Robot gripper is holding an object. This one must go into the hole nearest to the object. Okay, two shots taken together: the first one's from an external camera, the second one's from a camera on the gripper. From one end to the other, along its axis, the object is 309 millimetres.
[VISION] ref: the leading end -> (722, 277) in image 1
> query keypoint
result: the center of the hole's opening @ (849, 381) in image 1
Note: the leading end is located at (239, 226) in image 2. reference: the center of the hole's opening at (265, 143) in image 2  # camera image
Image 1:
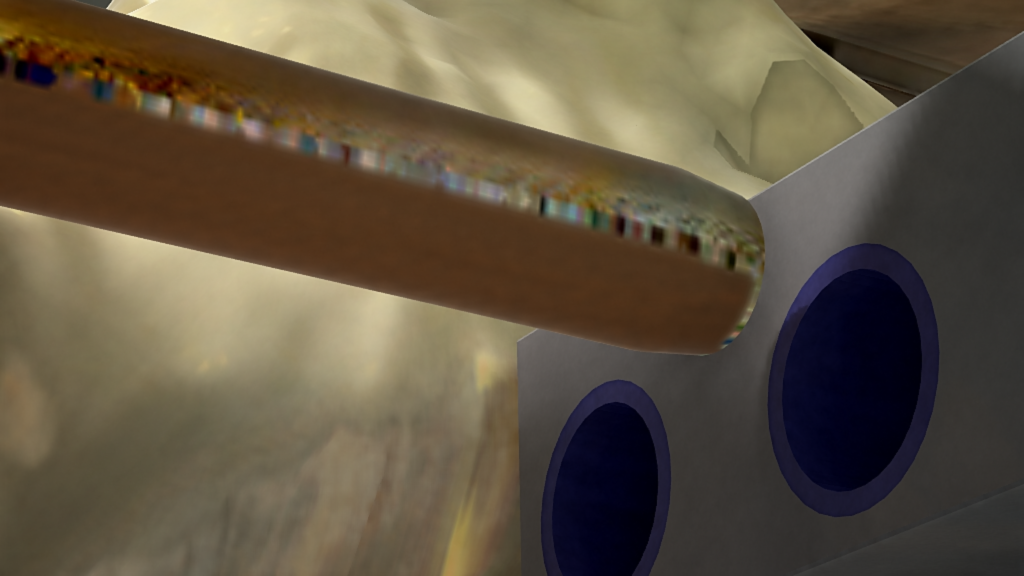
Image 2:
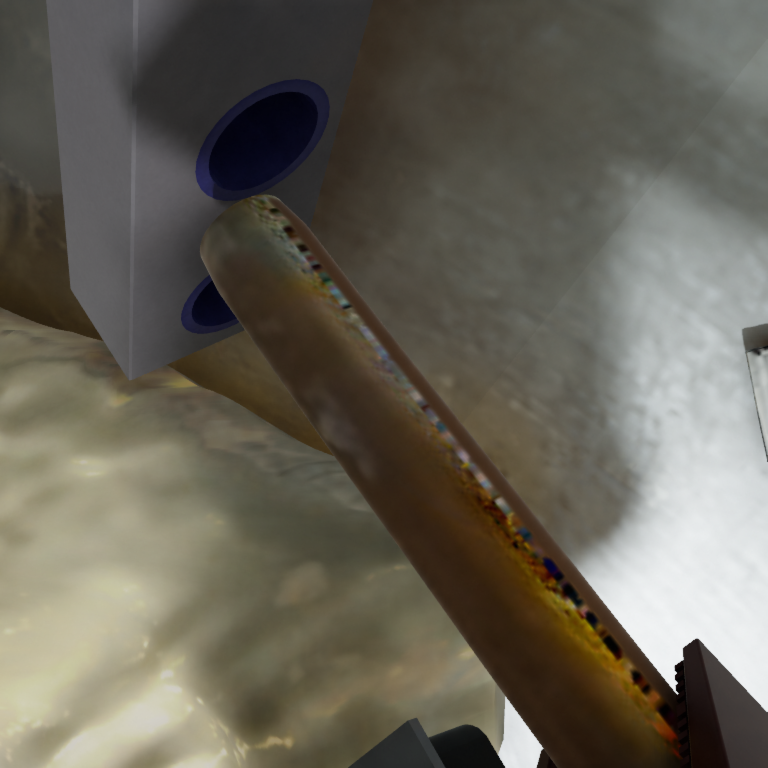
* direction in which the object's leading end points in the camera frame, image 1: [0.84, 0.19, 0.51]
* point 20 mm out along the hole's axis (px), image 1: (734, 359)
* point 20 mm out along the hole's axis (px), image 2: (307, 198)
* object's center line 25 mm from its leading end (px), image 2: (293, 297)
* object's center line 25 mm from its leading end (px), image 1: (581, 243)

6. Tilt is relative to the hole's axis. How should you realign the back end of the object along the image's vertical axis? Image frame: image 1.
Tilt it down

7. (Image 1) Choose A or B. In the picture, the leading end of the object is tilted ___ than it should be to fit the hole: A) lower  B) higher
A
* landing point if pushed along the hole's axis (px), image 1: (808, 295)
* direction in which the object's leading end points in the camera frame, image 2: [-0.58, -0.75, 0.33]
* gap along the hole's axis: 15.5 mm

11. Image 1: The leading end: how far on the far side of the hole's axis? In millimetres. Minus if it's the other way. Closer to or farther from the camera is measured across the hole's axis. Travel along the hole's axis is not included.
14.2

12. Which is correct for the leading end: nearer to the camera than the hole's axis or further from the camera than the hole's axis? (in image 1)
further

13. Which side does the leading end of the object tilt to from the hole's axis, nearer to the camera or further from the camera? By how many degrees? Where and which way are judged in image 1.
3° further
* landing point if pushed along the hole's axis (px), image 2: (207, 183)

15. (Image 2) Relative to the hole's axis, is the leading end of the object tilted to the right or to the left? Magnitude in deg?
1° left
